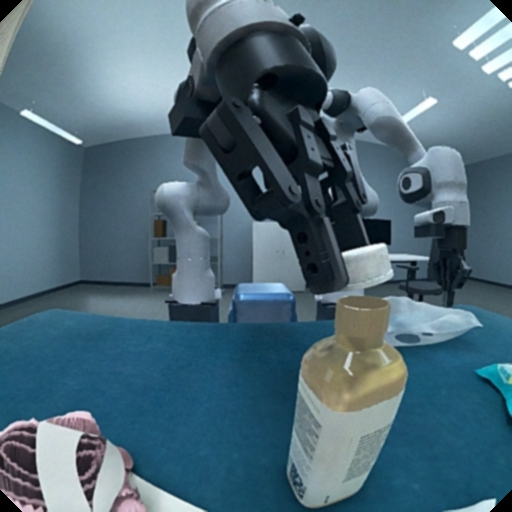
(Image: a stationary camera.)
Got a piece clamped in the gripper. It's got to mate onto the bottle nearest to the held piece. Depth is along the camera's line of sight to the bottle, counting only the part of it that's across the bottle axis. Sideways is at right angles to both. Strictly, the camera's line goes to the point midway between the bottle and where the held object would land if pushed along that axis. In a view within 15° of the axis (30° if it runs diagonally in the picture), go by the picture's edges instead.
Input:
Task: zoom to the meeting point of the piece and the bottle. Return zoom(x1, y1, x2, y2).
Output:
zoom(310, 210, 430, 330)
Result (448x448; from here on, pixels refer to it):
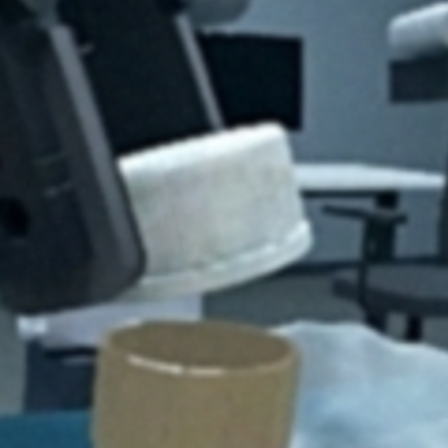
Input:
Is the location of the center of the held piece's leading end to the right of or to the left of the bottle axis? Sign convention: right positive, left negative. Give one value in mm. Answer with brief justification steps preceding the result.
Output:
Bottom at x=196, y=267, bottle at x=200, y=343
Gap along the axis ≈ 10.7 mm
Pushed straight on, it lands at x=191, y=334
Its miss has a component of 9.8 px left
Scale that way ≈ 6.24 px/mm
Offset = 9.8 / 6.24 = 1.6 mm
Answer: -1.6
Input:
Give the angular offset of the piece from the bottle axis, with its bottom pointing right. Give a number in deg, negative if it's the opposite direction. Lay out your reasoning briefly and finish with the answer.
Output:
Bottom at x=196, y=267
10 mm back along its center line: x=182, y=205
If it were straight, that would be at x=199, y=204
The difference has a component of 16.8 px left
At about 6.26 px/mm, that's 16.8 / 6.26 = 2.7 mm
Its back end leans asin(2.7 / 10) = 16° that way, so its bottom points right
Answer: 16
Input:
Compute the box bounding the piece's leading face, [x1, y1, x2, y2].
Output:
[80, 234, 312, 305]
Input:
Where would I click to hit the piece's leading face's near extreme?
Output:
x=194, y=295
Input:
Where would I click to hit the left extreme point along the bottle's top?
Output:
x=98, y=335
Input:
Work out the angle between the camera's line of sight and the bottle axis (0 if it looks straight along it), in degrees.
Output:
75
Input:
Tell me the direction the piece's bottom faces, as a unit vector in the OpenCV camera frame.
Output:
[0.25, 0.97, -0.02]
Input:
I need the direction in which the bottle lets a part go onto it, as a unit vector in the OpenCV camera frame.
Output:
[0.00, 1.00, 0.08]
